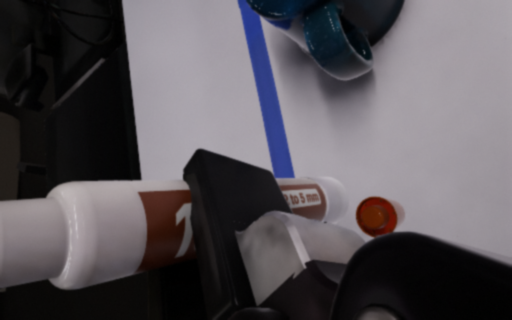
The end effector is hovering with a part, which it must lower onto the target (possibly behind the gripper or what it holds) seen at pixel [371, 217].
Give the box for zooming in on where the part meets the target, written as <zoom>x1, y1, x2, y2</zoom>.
<zoom>280, 150, 440, 310</zoom>
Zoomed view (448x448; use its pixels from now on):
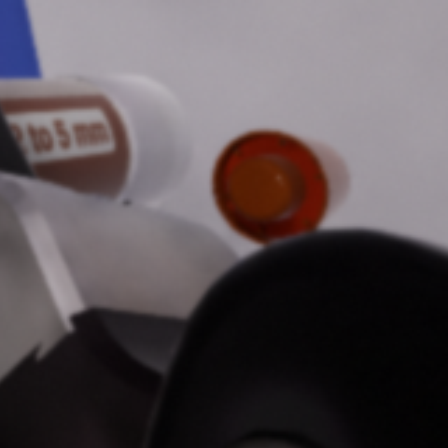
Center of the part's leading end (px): (131, 140)
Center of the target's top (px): (256, 190)
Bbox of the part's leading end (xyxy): [73, 74, 194, 207]
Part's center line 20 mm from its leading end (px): (52, 151)
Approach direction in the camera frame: [0.62, 0.06, 0.78]
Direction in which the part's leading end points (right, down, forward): [0.64, 0.04, 0.77]
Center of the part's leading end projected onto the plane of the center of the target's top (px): (221, 133)
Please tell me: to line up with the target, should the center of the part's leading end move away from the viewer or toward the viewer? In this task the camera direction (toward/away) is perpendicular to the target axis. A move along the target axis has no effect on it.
Toward
